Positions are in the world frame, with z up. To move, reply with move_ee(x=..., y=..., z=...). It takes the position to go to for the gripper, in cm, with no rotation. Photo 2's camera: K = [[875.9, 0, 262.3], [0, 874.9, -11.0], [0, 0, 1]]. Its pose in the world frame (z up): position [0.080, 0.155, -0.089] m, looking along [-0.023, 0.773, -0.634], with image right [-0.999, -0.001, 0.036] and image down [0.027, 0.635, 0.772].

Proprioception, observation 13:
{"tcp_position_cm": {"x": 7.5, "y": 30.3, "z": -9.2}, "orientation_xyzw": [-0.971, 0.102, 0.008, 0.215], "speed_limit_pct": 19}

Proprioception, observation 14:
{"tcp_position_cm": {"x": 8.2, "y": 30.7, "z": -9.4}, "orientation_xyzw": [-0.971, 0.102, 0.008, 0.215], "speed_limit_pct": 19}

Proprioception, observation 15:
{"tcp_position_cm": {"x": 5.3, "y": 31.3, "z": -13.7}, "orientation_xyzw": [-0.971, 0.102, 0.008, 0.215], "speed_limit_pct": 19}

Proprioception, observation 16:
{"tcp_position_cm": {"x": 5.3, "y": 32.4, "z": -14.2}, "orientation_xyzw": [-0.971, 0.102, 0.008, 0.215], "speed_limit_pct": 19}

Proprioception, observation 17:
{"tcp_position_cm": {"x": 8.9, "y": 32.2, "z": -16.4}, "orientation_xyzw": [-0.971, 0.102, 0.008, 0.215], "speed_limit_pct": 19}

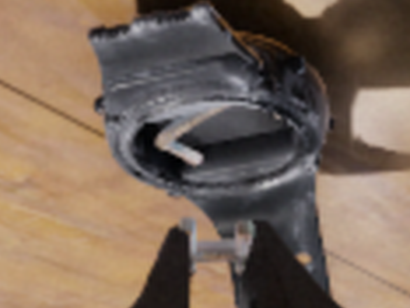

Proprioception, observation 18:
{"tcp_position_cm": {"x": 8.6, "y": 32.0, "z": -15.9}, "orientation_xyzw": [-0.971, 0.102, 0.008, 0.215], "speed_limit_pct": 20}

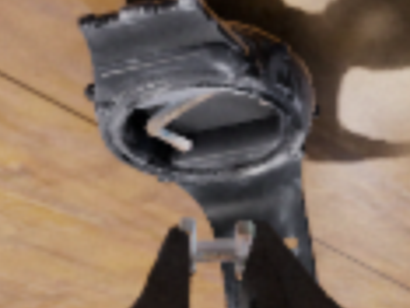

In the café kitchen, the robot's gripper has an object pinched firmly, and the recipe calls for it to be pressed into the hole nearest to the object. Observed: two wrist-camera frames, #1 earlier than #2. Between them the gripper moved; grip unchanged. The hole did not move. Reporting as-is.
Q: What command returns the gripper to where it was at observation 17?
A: move_ee(x=8.9, y=32.2, z=-16.4)
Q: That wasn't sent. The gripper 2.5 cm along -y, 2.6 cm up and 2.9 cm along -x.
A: move_ee(x=5.7, y=29.5, z=-13.3)
